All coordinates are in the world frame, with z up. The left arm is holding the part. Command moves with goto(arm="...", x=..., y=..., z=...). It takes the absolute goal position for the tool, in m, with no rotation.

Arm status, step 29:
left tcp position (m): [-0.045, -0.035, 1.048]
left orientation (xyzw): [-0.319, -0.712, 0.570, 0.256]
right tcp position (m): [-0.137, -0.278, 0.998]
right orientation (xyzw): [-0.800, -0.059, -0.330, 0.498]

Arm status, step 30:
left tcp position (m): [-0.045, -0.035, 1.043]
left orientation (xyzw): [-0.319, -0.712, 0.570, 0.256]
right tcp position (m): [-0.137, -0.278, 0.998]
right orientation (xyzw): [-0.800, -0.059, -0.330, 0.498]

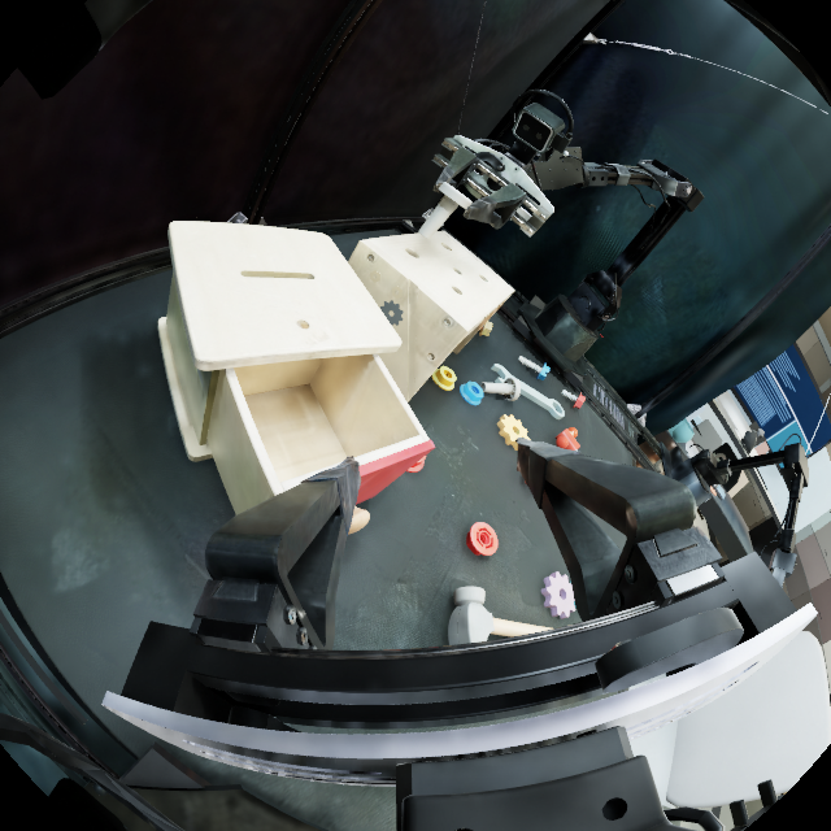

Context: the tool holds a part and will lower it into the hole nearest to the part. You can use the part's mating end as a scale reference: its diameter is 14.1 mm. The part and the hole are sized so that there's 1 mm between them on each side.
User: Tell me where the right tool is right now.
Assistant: [-0.137, -0.278, 0.998]
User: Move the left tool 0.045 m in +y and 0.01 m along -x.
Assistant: goto(arm="left", x=-0.055, y=0.010, z=1.043)
